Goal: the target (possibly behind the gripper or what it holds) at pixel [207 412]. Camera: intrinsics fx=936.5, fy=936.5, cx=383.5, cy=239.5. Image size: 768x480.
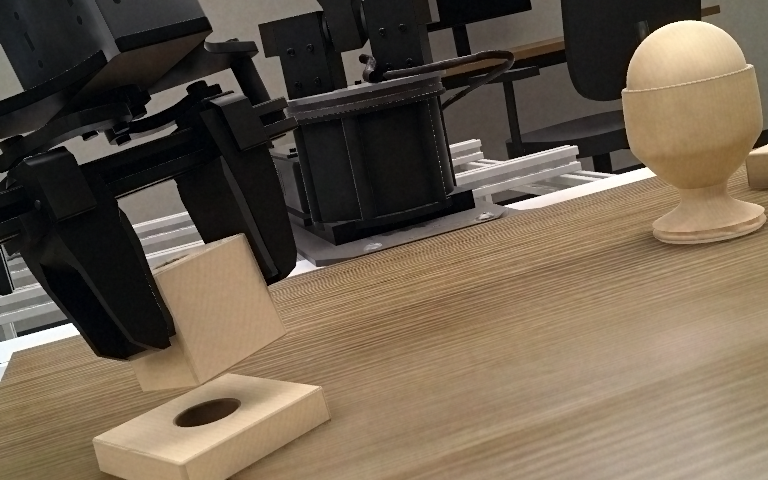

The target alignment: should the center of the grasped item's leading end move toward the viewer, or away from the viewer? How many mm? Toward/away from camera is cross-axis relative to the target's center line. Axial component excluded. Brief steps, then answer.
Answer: Lower end at (215, 363), target at (207, 412)
Gap along the axis ≈ 11.2 mm
Pushed straight on, it lands at (226, 402)
Its miss has a component of 4.1 px away from the viewer
Scale that way ≈ 1.18 px/mm
Offset = 4.1 / 1.18 = 3.5 mm
Answer: Toward, 3.5 mm
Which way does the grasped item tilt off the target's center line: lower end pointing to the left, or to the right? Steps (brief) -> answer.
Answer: Lower end at (215, 363)
20 mm back along its center line: (185, 294)
If it were straight, that would be at (196, 291)
The difference has a component of 11.7 px to the left
At about 3.9 px/mm, that's 11.7 / 3.9 = 3.0 mm
Its top leans asin(3.0 / 20) = 9° that way, so its lower end points to the right
Answer: Right
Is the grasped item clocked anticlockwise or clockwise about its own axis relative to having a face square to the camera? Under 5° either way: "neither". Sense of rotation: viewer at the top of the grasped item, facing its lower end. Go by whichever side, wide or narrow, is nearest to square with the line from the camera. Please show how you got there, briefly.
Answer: Across its lower end, its midline runs from (169, 390) to (258, 338)
Square to the camera, that would run from (161, 388) to (269, 339)
So it's rolled about 31° anticlockwise
Answer: Anticlockwise
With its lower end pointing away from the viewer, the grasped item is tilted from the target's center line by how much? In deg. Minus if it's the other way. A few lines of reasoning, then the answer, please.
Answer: If it were straight, the grasped item would be seen about 74° from end-on
It's seen about 80° from end-on
Its top leans 80 - 74 = 6° away from the viewer, so its lower end points toward the viewer
Answer: -6
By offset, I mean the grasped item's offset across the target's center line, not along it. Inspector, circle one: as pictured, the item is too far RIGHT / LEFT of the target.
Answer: Right
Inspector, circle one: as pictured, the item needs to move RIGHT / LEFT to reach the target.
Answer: Left
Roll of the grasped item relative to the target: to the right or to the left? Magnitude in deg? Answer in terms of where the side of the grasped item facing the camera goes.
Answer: Right, 1°
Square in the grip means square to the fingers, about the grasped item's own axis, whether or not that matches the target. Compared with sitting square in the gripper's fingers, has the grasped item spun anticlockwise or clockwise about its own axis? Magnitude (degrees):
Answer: 0°
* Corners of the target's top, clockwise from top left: (88, 439), (228, 371), (325, 385), (179, 464)
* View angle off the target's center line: 72°
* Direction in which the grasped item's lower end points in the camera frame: [0.38, 0.92, 0.13]
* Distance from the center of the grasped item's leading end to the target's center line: 6.5 mm
